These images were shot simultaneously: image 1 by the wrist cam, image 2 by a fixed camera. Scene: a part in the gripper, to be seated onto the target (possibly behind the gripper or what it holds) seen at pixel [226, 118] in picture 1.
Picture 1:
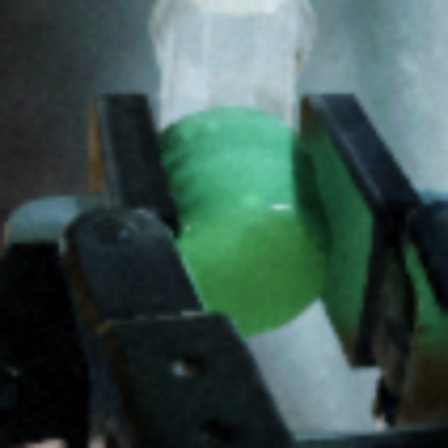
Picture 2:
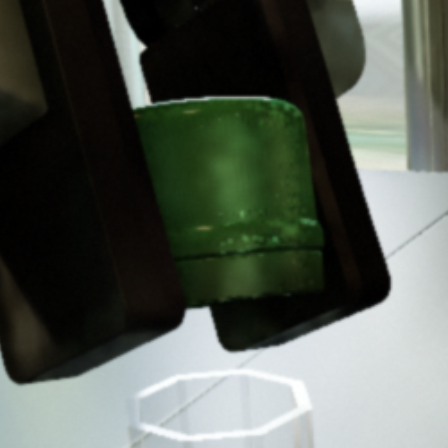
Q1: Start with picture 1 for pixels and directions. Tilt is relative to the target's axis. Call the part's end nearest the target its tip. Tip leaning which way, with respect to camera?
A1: Away from the camera.

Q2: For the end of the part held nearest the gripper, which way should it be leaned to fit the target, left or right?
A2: left
